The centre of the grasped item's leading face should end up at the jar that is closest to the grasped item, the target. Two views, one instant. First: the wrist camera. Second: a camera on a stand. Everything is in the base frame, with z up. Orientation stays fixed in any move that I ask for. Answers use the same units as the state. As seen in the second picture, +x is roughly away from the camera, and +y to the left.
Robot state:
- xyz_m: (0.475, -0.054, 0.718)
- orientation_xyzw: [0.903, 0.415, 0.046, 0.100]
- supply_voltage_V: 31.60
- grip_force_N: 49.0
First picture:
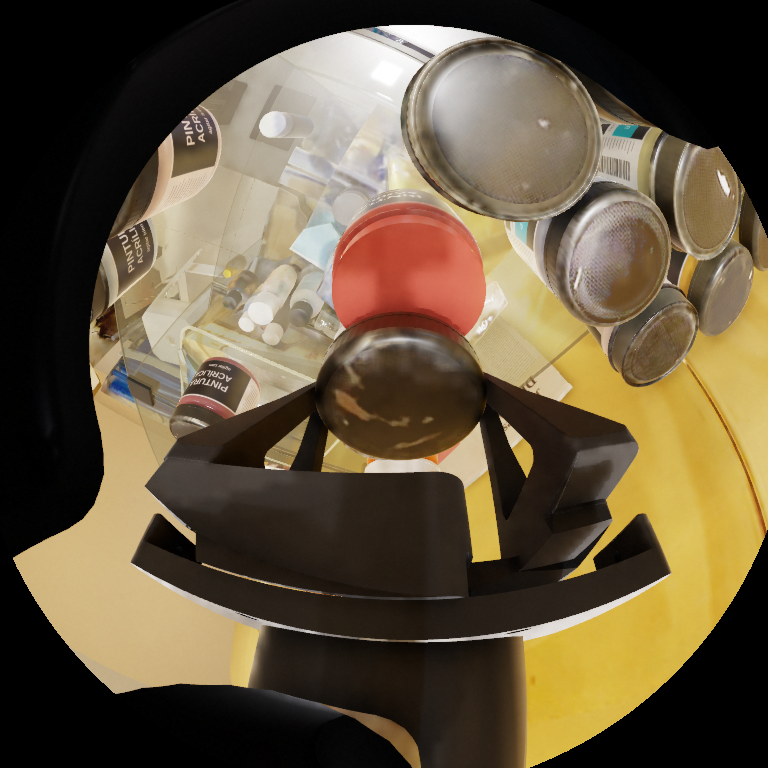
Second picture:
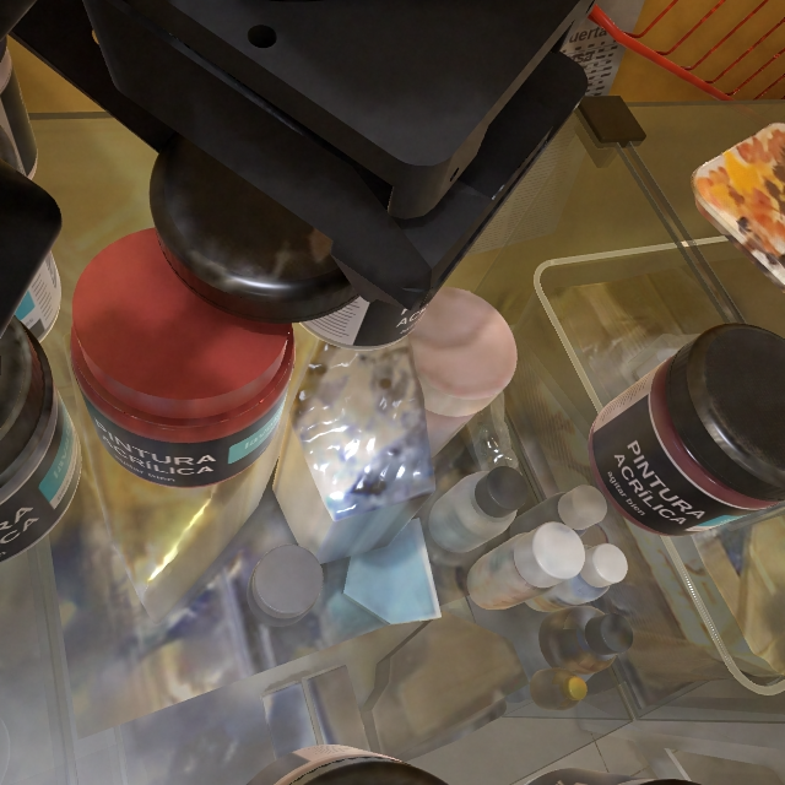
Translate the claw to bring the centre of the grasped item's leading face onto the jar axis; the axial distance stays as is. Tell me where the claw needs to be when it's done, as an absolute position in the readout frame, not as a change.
(0.453, -0.028, 0.718)

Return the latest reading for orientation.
[0.903, 0.415, 0.046, 0.100]

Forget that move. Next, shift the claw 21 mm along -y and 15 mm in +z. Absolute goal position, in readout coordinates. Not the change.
(0.475, -0.075, 0.733)
